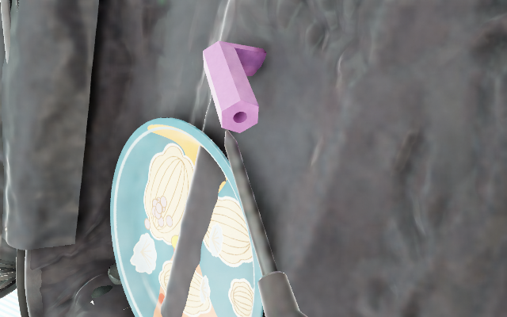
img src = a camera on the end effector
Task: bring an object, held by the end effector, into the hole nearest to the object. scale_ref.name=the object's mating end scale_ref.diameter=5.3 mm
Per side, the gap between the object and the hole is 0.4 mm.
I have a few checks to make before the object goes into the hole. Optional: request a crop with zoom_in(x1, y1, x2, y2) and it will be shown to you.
zoom_in(190, 70, 290, 170)
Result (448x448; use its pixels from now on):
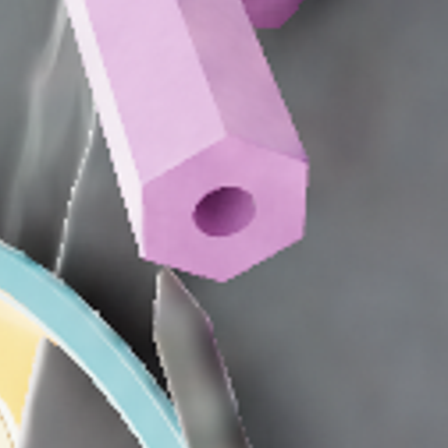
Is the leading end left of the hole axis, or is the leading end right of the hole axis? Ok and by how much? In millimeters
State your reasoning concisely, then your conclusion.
Leading end at (165,274), hole at (224,212)
Gap along the axis ≈ 3.3 mm
Pushed straight in, it lands at (158,251)
Its miss has a component of 75.7 px left
Scale that way ≈ 10.44 px/mm
Offset = 75.7 / 10.44 = 7.3 mm
Answer: Left, 7.3 mm
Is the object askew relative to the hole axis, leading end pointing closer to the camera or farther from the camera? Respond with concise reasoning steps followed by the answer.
If it were straight, the object would be seen about 43° from end-on
It's seen about 48° from end-on
Its back end leans 48 - 43 = 5° farther from the camera, so its leading end points closer to the camera
Answer: Closer
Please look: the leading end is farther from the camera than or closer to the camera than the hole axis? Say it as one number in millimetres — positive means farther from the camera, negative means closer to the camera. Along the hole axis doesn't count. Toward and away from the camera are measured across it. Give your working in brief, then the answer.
Leading end at (165,274), hole at (224,212)
Gap along the axis ≈ 3.3 mm
Pushed straight in, it lands at (158,251)
Its miss has a component of 17.3 px farther from the camera
Scale that way ≈ 7.71 px/mm
Offset = 17.3 / 7.71 = 2.2 mm
Answer: 2.2
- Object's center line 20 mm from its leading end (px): (214,435)
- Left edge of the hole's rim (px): (193,222)
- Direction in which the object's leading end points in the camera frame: [-0.26, -0.76, 0.60]
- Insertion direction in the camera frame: [-0.25, -0.71, 0.66]
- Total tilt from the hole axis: 5 deg
